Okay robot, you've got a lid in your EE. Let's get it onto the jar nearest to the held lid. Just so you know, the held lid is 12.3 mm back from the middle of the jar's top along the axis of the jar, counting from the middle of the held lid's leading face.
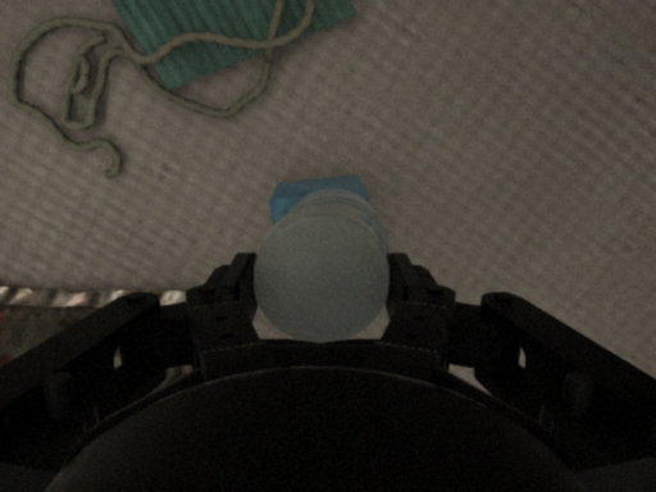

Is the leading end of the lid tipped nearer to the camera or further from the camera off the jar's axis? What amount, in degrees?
0.0°
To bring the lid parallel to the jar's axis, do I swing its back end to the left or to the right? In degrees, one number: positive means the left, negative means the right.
-0.2
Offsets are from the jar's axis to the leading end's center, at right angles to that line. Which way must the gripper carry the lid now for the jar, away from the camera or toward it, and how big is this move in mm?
Away from the camera, 3 mm.
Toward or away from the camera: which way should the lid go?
Away from the camera
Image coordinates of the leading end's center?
[321, 266]
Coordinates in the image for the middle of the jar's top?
[334, 261]
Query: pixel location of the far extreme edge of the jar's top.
[338, 310]
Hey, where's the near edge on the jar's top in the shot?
[331, 209]
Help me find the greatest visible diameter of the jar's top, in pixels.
105
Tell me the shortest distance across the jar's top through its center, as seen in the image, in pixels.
99
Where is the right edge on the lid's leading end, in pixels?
[384, 261]
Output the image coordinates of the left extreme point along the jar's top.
[281, 265]
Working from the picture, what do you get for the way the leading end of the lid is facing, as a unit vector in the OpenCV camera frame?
[-0.02, -0.28, 0.96]
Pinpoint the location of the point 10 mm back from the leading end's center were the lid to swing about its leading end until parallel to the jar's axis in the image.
[321, 274]
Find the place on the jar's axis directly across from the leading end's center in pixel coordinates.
[335, 270]
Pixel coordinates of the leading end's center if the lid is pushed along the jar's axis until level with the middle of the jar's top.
[321, 256]
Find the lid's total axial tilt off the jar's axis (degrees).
0.2
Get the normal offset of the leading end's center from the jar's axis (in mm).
6
